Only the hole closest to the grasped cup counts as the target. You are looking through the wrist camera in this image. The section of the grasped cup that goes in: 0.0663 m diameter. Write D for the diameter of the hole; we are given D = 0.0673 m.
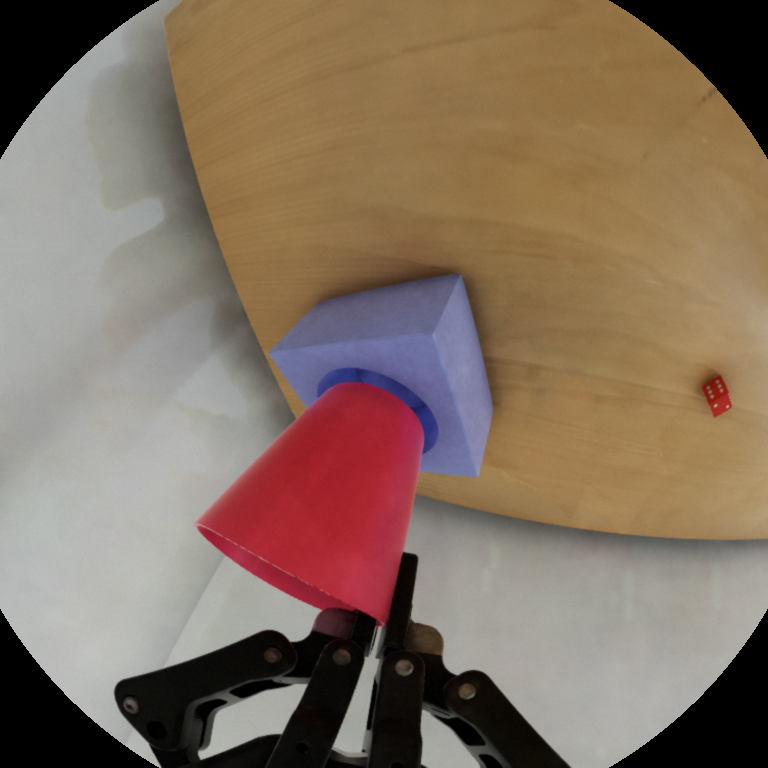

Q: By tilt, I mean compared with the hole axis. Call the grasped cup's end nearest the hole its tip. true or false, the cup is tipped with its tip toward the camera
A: false
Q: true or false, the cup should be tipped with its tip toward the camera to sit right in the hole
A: true
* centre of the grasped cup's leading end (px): x=369, y=427
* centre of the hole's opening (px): x=374, y=418
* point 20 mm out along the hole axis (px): x=358, y=449
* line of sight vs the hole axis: 57°
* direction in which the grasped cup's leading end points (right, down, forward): [0.33, -0.60, 0.73]
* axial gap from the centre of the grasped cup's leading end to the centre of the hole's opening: 6.3 mm
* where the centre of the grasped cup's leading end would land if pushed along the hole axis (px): x=374, y=417
